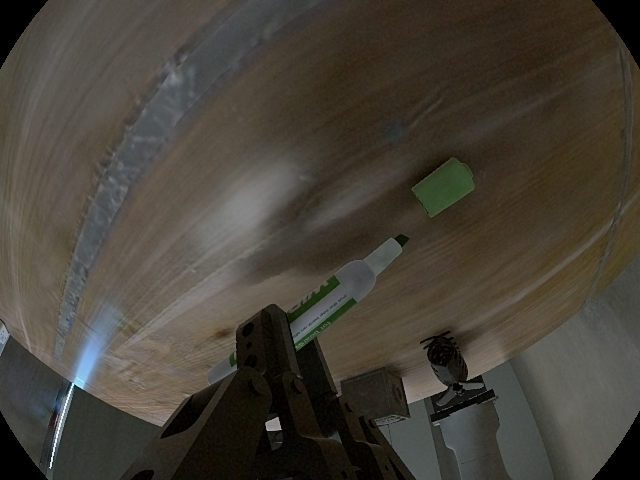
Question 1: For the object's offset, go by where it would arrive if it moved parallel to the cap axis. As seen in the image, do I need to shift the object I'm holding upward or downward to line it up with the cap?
upward
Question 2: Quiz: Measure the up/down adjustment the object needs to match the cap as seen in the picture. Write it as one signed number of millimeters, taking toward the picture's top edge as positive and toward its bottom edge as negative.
+8.8 mm
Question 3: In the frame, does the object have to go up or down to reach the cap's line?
It has to go up in the frame.
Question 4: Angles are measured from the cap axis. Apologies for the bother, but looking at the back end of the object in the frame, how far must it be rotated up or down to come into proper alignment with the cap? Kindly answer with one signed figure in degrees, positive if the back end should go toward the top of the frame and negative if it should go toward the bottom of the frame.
+7.5°
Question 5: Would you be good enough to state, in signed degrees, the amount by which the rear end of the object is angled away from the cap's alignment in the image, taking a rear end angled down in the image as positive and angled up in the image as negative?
+7.5°
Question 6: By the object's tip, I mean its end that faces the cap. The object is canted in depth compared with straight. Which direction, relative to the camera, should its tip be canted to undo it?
Toward the camera
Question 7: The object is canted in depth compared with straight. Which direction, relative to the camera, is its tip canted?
Away from the camera
